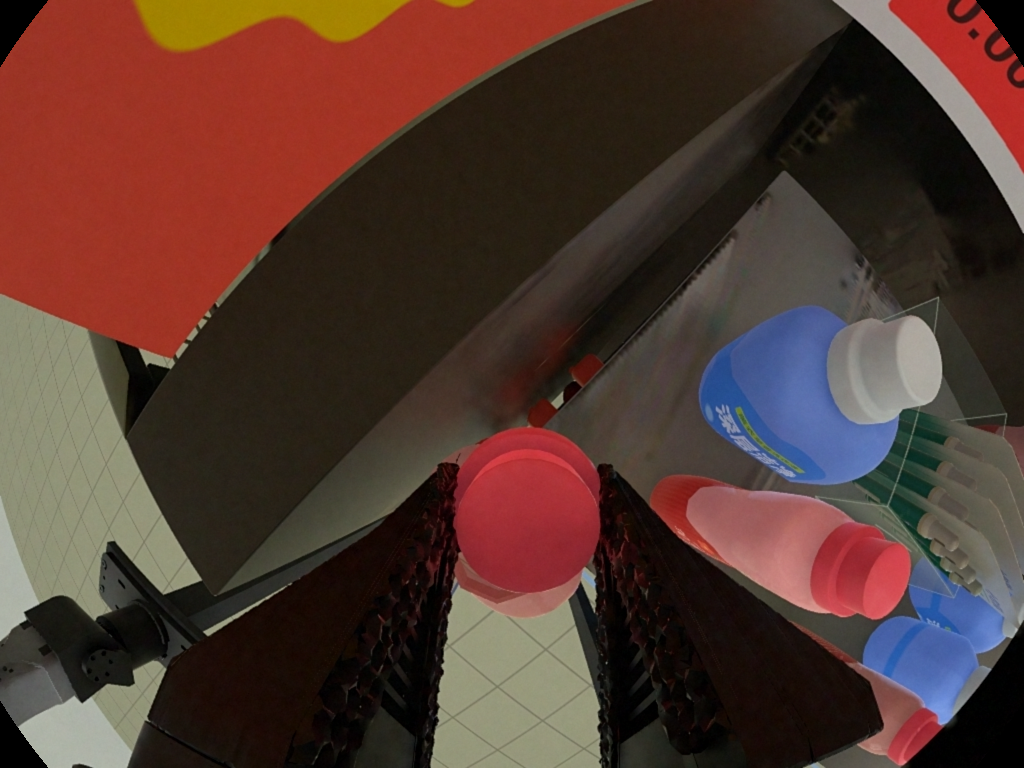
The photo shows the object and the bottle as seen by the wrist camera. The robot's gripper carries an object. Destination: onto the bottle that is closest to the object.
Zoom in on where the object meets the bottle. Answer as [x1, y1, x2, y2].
[350, 270, 690, 610]
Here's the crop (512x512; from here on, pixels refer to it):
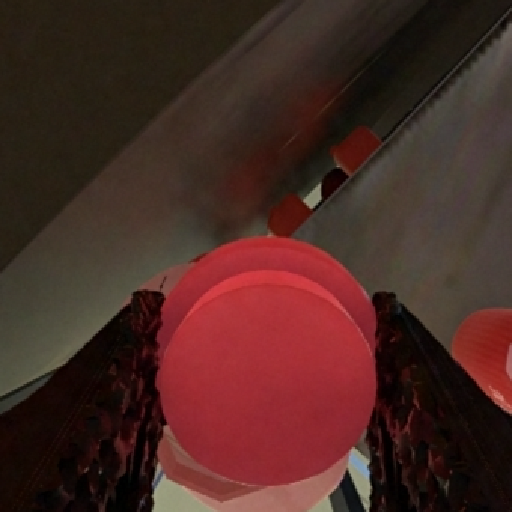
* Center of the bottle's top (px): (223, 429)
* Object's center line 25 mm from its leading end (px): (268, 388)
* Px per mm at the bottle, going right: 5.2
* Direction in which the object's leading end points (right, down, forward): [0.03, 0.05, 1.00]
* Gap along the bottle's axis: 13.2 mm
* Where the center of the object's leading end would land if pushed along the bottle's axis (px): (266, 334)
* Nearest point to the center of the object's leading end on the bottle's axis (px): (218, 450)

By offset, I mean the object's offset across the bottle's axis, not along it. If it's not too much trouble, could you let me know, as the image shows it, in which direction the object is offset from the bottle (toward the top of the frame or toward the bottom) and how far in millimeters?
Toward the top of the frame, 18.8 mm

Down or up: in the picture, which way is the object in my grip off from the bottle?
up

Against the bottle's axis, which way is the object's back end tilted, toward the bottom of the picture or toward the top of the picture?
Down

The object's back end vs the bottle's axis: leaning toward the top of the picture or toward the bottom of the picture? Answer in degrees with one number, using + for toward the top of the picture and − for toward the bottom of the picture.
-5
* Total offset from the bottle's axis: 20.5 mm
